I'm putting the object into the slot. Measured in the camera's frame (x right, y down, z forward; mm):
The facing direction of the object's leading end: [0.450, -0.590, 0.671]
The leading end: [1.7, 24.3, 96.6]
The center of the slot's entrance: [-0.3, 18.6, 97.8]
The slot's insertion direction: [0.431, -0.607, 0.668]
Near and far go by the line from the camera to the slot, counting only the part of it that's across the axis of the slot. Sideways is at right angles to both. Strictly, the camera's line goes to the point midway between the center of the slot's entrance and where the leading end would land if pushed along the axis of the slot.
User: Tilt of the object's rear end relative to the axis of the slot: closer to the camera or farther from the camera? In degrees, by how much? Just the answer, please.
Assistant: Closer, 0.5°

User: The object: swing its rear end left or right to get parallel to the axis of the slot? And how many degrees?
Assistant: Right, 1.4°

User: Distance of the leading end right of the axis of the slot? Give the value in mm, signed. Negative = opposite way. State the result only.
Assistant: 4.7

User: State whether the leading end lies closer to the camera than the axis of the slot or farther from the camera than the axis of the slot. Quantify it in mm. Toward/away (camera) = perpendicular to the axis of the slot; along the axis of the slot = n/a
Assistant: Farther, 2.2 mm
